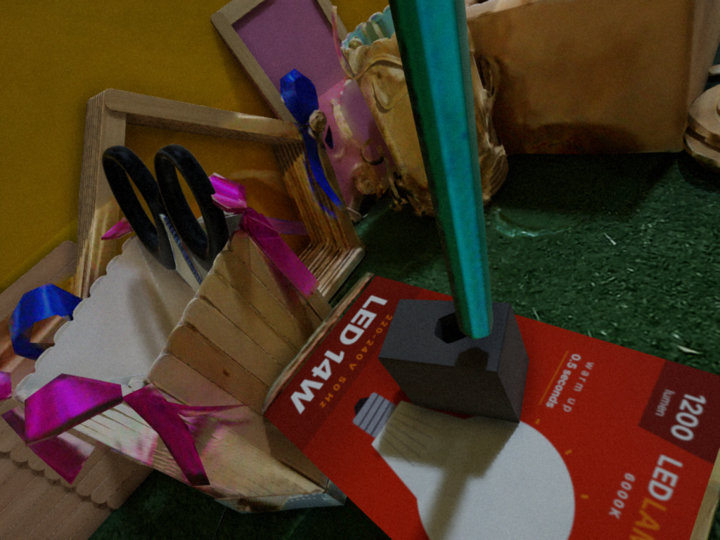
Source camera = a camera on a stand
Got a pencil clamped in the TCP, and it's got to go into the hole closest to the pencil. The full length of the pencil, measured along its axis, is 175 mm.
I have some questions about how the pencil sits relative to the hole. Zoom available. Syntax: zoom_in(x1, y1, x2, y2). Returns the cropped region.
zoom_in(430, 260, 610, 440)
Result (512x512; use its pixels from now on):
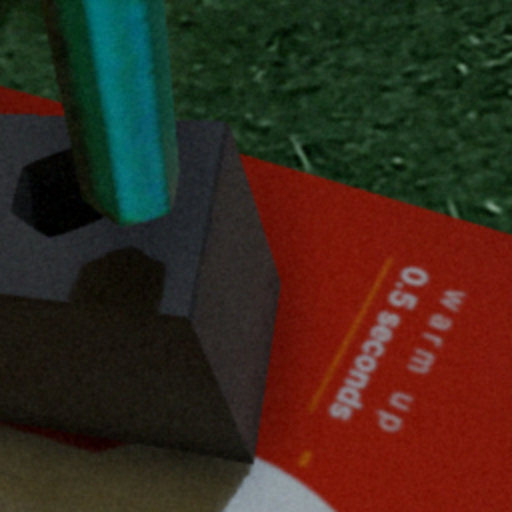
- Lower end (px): [131, 187]
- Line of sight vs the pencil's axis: 30.3°
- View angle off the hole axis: 37.6°
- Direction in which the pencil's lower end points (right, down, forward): [0.29, 0.61, 0.74]
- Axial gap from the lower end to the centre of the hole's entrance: 7.3 mm
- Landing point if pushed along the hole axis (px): [153, 237]
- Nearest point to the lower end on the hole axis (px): [37, 142]
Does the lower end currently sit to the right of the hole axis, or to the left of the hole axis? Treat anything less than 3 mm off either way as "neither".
Right
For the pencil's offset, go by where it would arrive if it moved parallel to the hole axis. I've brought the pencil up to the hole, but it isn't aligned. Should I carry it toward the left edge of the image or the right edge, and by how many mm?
The left edge, 5.2 mm
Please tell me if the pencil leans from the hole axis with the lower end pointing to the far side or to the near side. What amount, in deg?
Far side, 7.3°
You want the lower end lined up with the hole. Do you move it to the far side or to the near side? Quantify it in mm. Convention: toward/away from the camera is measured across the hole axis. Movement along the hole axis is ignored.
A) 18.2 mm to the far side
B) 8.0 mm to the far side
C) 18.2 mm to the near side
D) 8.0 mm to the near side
B
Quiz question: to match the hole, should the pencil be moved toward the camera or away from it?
Away from it
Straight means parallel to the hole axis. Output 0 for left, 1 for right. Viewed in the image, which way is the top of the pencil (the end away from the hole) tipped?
1
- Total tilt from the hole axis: 10.3°
